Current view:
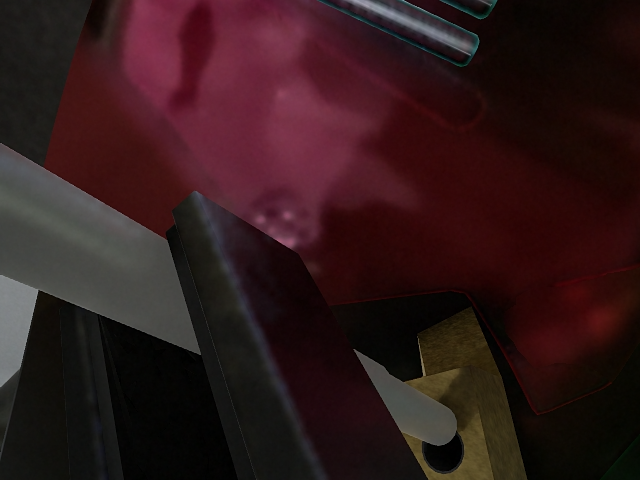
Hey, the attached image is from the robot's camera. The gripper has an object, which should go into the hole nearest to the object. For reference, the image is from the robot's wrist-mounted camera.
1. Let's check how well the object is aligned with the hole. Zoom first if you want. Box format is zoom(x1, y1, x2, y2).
zoom(320, 310, 490, 480)
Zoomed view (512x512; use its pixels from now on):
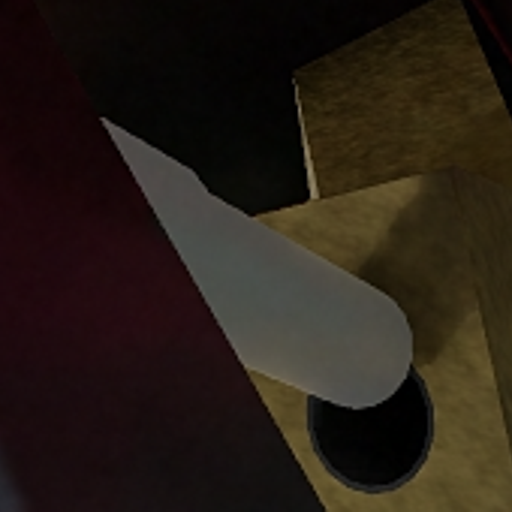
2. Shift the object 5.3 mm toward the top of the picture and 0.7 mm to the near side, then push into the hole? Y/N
No. That move goes the wrong way. Swing the object's back end 5.6° toward the bottom of the picture and 3.6° to the far side, pivoting on its leading end. Move the object 5.3 mm toward the bottom of the picture and 0.7 mm to the near side. Then push it straight in.
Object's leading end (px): (360, 347)
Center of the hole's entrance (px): (368, 416)
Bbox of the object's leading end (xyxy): [306, 286, 416, 410]
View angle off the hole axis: 26.8°
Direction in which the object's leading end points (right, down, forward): [0.56, 0.45, 0.69]
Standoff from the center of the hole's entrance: 1.2 mm
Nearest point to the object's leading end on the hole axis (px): (361, 415)
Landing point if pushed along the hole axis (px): (366, 349)
